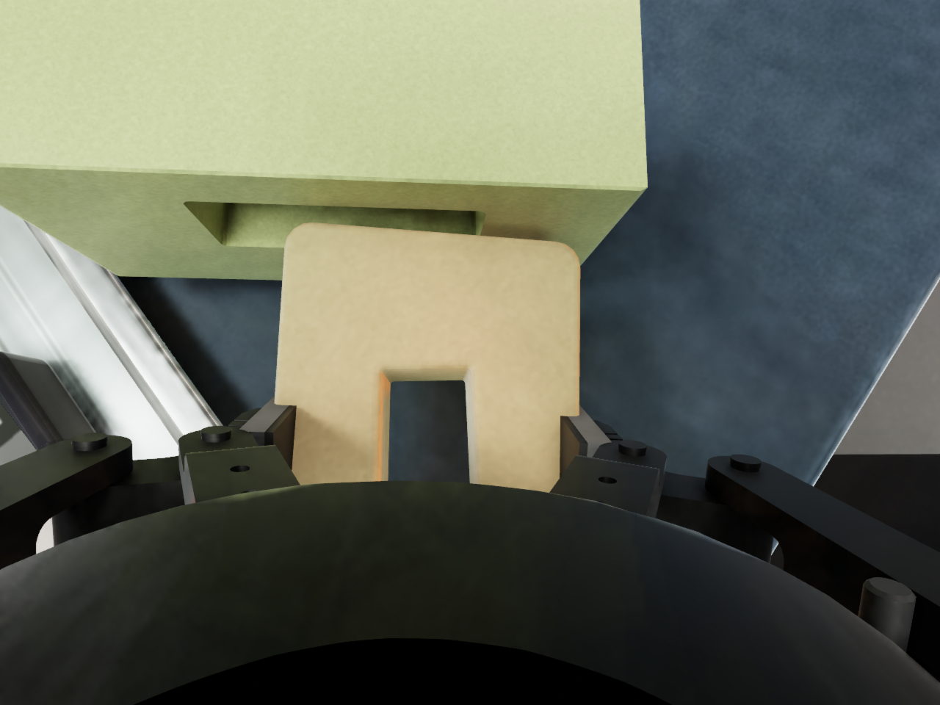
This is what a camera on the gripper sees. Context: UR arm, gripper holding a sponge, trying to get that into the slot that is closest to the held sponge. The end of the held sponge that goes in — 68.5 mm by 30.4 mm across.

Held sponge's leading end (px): (435, 249)
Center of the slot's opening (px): (344, 230)
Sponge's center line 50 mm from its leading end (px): (421, 451)
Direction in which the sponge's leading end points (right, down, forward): [0.06, -0.99, 0.15]
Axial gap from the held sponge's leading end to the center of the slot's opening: 5.7 mm
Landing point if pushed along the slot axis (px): (436, 228)

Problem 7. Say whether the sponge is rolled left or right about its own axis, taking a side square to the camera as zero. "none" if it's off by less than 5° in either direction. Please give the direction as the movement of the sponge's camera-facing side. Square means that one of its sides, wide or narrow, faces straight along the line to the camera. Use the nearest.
none

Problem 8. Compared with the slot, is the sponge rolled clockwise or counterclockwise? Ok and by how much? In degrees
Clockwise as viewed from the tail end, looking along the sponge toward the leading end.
Counterclockwise, 1°

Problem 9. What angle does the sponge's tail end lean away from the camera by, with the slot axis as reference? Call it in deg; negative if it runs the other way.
1

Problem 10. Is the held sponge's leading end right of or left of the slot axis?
Right

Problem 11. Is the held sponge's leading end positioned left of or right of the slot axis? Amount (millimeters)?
Right, 23.0 mm

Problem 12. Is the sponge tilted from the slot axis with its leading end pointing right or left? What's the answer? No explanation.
Right

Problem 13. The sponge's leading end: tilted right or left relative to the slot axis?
Right

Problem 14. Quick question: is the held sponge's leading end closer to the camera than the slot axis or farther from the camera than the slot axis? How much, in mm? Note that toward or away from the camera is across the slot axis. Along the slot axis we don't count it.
Closer, 4.6 mm

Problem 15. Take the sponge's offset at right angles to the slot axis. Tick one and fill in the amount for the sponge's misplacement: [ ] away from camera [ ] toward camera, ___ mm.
Toward camera, 4.6 mm
